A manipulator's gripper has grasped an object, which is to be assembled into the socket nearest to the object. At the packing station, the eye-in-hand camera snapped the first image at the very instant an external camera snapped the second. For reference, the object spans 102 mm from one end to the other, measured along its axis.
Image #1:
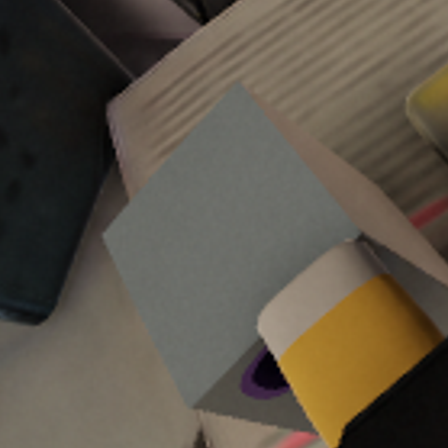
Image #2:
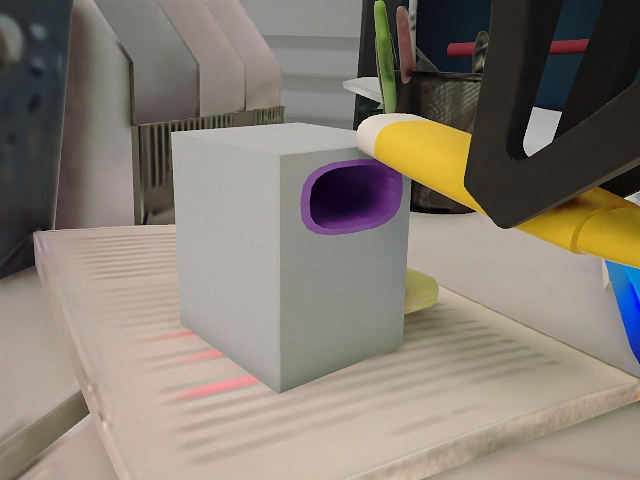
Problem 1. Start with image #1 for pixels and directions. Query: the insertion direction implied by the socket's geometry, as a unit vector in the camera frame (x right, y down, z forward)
[-0.55, -0.61, 0.57]
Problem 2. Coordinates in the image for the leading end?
[308, 281]
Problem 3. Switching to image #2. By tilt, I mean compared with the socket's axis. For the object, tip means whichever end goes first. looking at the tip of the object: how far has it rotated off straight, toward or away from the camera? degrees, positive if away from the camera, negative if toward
+2°
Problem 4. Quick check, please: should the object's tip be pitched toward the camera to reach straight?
Yes
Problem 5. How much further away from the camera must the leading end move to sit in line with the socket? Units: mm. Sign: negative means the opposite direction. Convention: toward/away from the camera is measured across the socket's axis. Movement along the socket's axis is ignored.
-6
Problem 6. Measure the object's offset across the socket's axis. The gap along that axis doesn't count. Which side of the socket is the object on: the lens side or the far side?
the far side
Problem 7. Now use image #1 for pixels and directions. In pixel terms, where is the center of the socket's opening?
[316, 336]
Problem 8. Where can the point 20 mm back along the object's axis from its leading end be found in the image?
[369, 367]
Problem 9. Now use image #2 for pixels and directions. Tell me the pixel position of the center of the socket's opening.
[354, 196]
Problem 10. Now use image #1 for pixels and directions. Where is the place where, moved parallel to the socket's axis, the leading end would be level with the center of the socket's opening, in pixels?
[304, 276]
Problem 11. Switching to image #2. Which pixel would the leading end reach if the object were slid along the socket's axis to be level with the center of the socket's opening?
[384, 131]
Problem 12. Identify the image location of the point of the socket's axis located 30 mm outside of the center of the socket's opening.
[439, 218]
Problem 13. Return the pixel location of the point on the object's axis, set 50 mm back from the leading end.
[533, 196]
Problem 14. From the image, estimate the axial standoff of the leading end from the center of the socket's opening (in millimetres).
1 mm
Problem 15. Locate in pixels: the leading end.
[388, 132]
